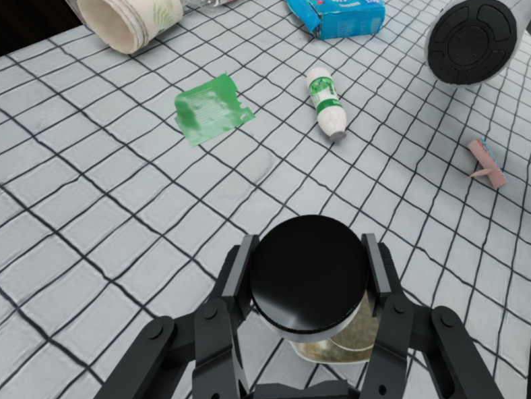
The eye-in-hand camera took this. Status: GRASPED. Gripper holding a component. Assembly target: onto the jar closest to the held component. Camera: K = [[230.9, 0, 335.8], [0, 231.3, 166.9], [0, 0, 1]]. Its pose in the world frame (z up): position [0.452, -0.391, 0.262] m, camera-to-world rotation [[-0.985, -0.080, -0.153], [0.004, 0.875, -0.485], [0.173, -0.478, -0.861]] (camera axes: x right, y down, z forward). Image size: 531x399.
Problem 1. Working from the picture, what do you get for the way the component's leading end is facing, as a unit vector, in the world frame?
[-0.11, 0.33, -0.94]

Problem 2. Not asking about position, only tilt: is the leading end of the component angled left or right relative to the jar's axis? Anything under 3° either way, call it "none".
right

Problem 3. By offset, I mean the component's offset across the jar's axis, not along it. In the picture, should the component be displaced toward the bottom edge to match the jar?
Yes

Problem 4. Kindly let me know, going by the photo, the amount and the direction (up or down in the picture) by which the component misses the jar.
Up, 13 mm

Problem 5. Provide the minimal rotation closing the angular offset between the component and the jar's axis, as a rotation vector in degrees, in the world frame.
[-19, -6, 0]

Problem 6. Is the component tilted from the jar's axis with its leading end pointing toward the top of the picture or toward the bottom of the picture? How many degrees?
down, 19°

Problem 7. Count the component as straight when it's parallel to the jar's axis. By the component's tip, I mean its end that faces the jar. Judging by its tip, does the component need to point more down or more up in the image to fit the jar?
up

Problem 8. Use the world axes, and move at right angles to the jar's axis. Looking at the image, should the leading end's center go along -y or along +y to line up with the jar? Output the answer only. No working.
+y

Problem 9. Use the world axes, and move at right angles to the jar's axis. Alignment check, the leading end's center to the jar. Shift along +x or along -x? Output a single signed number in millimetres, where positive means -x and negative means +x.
31

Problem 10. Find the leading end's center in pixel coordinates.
(310, 276)

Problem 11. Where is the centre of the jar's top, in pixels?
(355, 300)

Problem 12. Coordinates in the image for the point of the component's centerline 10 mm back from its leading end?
(310, 268)

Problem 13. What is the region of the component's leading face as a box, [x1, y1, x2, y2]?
[254, 229, 364, 342]

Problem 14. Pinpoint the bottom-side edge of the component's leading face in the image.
(306, 343)

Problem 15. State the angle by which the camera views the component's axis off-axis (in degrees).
23°

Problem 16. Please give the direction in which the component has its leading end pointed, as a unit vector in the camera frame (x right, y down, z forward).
[-0.05, 0.74, 0.67]

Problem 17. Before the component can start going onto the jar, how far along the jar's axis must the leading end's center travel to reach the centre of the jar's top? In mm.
Hard to tell when looking along the axis: roughly 15 to 33 mm. A look from the side would help.

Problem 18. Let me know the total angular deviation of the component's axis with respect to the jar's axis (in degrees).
20°
